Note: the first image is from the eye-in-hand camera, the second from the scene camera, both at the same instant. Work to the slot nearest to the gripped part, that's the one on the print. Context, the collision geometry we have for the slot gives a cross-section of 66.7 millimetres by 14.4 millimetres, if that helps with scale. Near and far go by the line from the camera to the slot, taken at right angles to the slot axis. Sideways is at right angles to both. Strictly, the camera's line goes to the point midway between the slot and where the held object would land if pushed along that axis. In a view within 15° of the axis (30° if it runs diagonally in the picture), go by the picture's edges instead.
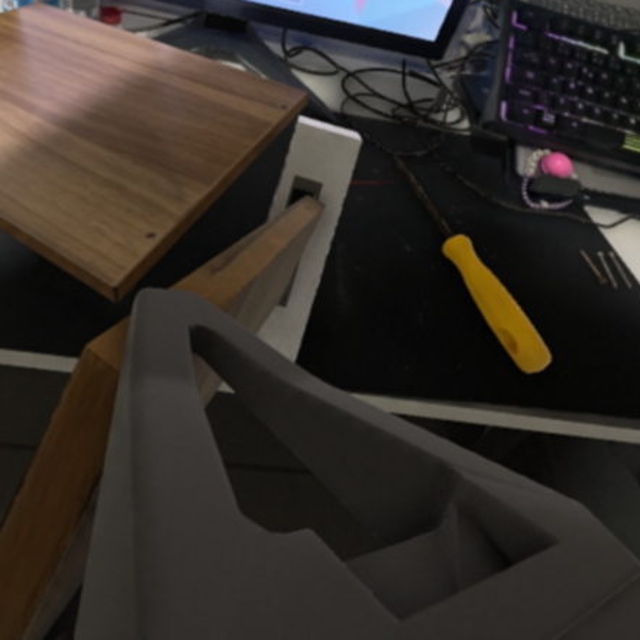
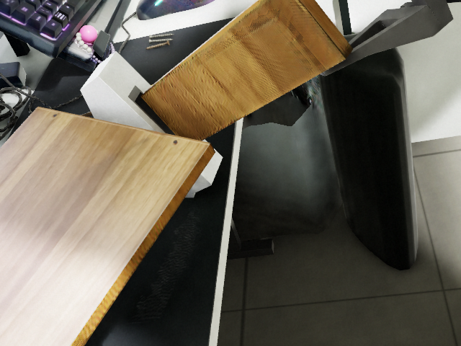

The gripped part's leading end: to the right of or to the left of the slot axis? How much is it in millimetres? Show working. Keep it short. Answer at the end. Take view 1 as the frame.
Leading end at (292, 248), slot at (290, 242)
Gap along the axis ≈ 5.1 mm
Pushed straight in, it lands at (293, 244)
Its miss has a component of 3.2 px to the right
Scale that way ≈ 1.65 px/mm
Offset = 3.2 / 1.65 = 1.9 mm
Answer: 1.9 mm right
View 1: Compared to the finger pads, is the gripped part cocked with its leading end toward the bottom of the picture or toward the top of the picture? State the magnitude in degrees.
2 deg down
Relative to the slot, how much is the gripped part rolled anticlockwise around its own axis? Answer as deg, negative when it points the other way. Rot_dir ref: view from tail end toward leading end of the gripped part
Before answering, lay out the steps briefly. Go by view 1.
Across its leading end, its midline runs from (283, 242) to (302, 254)
Matched to the slot, that would run from (282, 244) to (303, 252)
So it's rolled about 9° clockwise
Answer: -9
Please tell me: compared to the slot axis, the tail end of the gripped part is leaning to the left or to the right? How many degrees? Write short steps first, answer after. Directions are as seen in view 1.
Leading end at (292, 248)
50 mm back along its center line: (271, 272)
If it were straight, that would be at (288, 291)
The difference has a component of 19.3 px to the left
At about 2.04 px/mm, that's 19.3 / 2.04 = 9.5 mm
Its tail end leans asin(9.5 / 50) = 11° that way, so its leading end points to the right
Answer: 11 deg left
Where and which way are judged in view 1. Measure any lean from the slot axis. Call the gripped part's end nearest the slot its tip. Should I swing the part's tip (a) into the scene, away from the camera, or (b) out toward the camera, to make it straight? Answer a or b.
b
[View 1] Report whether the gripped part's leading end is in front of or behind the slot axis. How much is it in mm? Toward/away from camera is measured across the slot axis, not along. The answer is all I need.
1.4 mm behind
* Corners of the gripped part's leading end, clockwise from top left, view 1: (307, 194), (326, 205), (278, 302), (259, 290)
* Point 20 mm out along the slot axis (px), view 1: (288, 256)
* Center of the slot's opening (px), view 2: (163, 121)
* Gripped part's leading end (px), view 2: (168, 118)
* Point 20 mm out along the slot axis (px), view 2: (177, 113)
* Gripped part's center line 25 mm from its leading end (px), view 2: (181, 109)
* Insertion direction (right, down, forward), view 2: [-0.71, 0.33, 0.62]
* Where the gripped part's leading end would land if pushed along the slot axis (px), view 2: (164, 120)
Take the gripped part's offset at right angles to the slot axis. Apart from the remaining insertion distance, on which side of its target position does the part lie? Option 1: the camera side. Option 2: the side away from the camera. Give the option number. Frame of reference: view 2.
2
